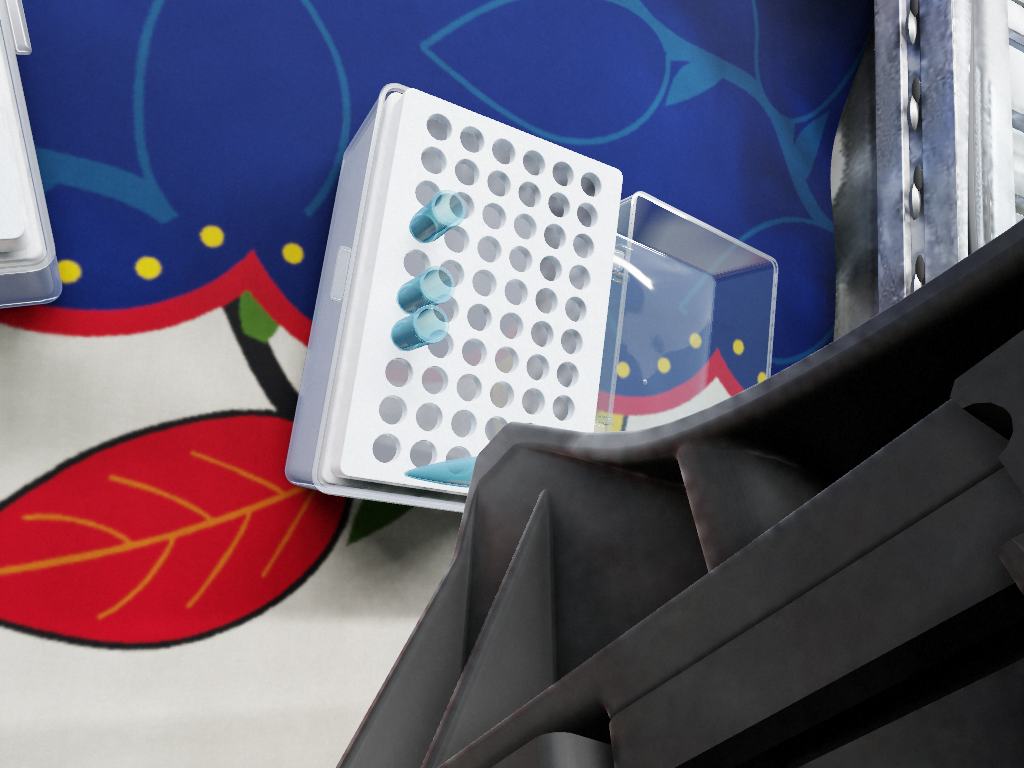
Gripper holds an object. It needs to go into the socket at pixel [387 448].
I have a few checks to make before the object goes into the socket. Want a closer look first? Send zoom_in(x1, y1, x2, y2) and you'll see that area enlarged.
zoom_in(330, 390, 460, 520)
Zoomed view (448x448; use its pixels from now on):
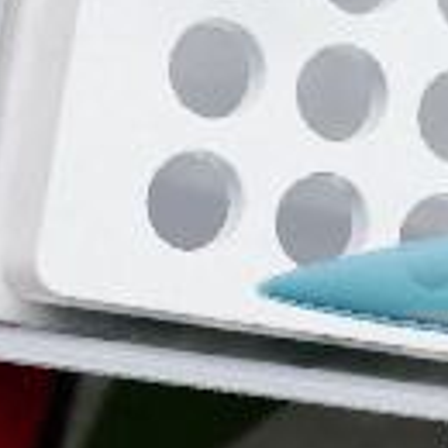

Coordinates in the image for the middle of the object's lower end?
(264, 288)

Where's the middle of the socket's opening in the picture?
(196, 202)

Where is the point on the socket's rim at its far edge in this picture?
(245, 202)

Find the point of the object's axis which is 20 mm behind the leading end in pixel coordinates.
(362, 286)

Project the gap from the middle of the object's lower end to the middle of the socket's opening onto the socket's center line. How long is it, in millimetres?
3.4 mm

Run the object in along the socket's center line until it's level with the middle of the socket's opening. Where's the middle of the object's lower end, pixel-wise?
(249, 288)

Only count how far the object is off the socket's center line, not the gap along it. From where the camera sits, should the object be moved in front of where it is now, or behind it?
in front

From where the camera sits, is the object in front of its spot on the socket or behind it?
behind

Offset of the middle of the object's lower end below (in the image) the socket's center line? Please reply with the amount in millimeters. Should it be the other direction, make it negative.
6.7

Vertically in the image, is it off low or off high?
Low
